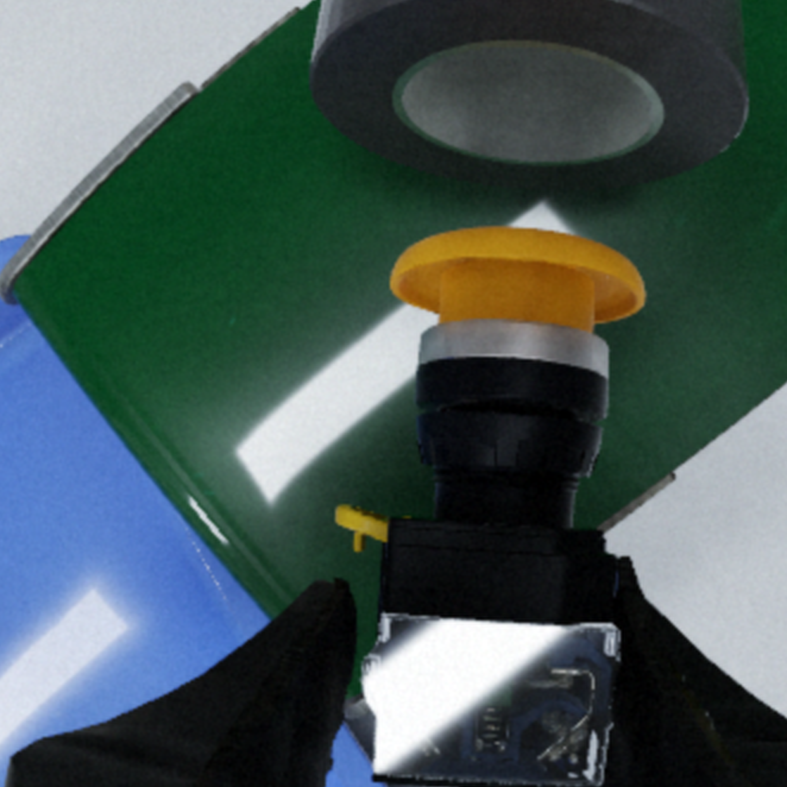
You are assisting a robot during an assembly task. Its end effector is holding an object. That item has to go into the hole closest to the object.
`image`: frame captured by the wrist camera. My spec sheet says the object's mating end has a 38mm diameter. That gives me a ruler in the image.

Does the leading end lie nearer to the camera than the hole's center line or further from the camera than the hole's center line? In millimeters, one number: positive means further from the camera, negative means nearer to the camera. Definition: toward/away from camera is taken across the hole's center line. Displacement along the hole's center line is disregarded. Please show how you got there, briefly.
Leading end at (518, 261), hole at (527, 112)
Gap along the axis ≈ 23.8 mm
Pushed straight in, it lands at (527, 122)
Its miss has a component of 10.1 px further from the camera
Scale that way ≈ 2.83 px/mm
Offset = 10.1 / 2.83 = 3.6 mm
So: +3.6
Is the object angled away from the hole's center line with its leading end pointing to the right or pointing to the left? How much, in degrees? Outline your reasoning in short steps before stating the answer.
Leading end at (518, 261)
50 mm back along its center line: (498, 596)
If it were straight, that would be at (491, 593)
The difference has a component of 6.3 px to the right
At about 6.8 px/mm, that's 6.3 / 6.8 = 0.9 mm
Its back end leans asin(0.9 / 50) = 1° that way, so its leading end points to the left
So: 1° left
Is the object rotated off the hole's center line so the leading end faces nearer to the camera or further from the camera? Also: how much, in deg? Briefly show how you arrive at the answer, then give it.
If it were straight, the object would be seen about 74° from end-on
It's seen about 71° from end-on
Its back end leans 74 - 71 = 3° nearer to the camera, so its leading end points further from the camera
So: 3° further
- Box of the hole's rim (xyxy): [402, 46, 652, 161]
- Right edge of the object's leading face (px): (634, 270)
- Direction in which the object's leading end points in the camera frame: [0.07, -1.00, 0.03]
